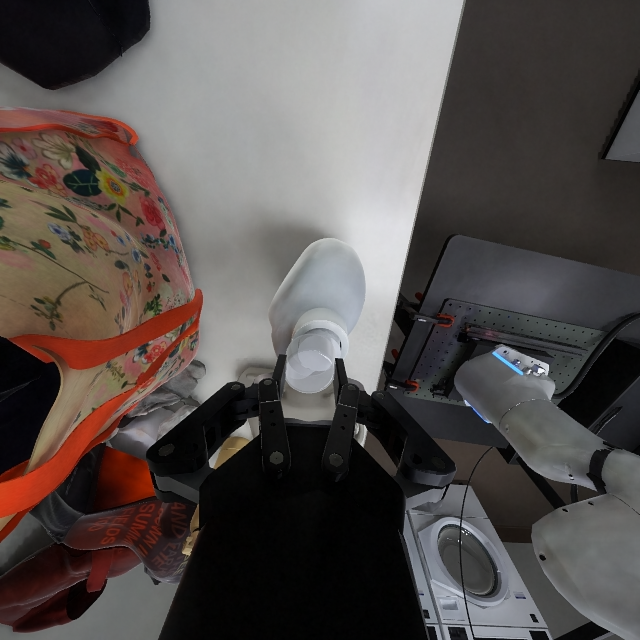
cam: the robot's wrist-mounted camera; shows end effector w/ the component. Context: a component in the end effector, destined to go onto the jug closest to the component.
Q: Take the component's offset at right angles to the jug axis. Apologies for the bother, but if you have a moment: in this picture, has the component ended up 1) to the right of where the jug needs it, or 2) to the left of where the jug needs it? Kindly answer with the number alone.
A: 2
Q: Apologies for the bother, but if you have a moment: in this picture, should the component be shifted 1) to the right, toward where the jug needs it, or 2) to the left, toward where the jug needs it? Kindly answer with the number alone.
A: 1
